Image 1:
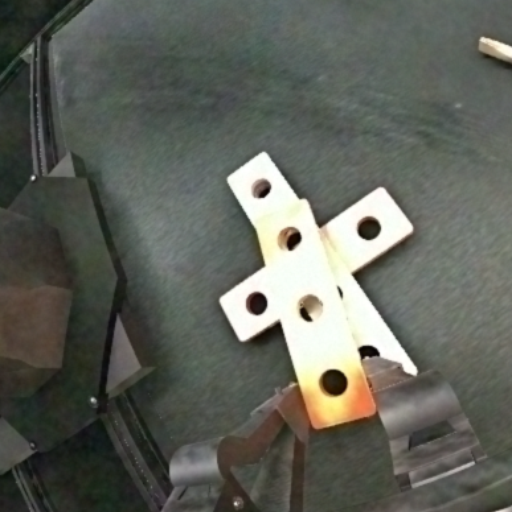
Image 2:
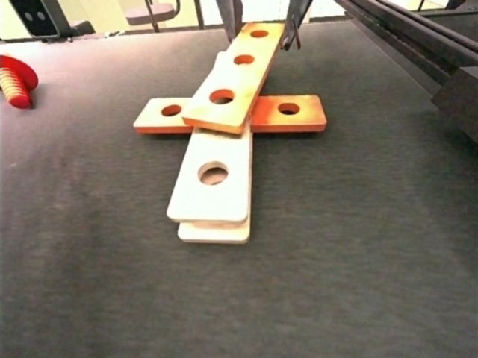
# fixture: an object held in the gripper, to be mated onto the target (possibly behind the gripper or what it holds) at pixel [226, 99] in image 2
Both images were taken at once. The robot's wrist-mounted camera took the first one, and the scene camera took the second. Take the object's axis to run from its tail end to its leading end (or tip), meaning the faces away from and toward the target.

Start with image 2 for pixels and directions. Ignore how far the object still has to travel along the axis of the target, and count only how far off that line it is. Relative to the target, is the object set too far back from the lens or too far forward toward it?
Too far back from the lens, 18.8 mm.

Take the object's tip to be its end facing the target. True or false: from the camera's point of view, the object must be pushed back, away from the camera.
False

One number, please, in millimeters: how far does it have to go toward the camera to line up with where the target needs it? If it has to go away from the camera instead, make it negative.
+18.8 mm

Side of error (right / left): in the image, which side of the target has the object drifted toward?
Right

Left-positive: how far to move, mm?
12.4 mm

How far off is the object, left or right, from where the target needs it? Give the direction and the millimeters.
12.4 mm right

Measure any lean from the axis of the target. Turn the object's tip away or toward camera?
toward

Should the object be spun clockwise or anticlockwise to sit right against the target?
anticlockwise

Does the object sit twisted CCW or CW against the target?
It sits twisted 15° CW.
